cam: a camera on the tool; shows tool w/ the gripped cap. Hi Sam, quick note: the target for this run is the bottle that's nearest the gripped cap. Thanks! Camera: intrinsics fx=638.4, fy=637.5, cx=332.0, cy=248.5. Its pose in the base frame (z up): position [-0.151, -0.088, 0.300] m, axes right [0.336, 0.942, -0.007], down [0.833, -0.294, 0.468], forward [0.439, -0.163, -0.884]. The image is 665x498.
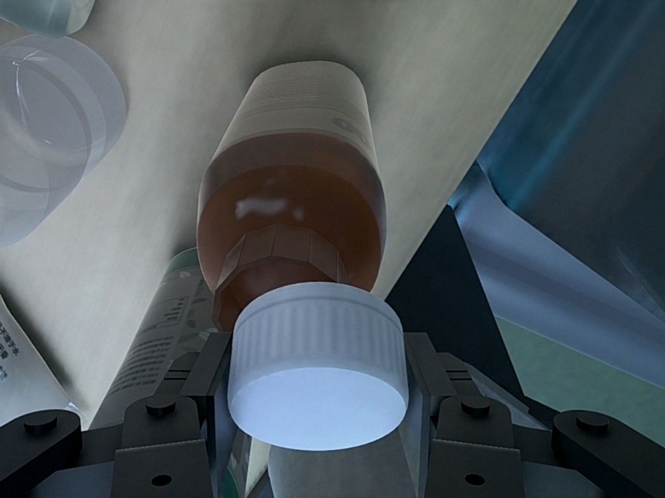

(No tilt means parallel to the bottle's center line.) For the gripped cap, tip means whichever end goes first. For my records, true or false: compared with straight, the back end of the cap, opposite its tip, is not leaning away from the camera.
False
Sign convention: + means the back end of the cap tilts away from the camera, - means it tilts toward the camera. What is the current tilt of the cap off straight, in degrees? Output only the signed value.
+20
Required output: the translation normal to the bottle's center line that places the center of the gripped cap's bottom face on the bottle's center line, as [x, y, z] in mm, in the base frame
[-2.9, -9.1, 0.0]
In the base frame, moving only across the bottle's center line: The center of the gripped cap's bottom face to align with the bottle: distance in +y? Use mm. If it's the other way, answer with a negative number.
-9
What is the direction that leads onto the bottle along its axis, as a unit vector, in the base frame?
[0.00, 0.00, -1.00]
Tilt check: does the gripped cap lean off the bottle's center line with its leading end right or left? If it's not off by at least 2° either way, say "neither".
left
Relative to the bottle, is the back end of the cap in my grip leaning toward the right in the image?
Yes
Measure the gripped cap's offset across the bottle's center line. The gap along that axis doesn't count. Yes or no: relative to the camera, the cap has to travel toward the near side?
No
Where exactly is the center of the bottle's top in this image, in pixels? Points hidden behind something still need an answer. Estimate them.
[279, 315]
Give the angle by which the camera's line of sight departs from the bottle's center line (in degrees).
34°
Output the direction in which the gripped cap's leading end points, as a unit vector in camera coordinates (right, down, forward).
[-0.01, -0.75, 0.67]
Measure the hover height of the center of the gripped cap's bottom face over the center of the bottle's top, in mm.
7 mm
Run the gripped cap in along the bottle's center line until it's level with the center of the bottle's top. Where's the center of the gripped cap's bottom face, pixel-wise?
[319, 314]
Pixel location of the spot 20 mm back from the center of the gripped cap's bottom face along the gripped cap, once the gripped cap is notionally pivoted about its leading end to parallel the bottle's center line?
[315, 387]
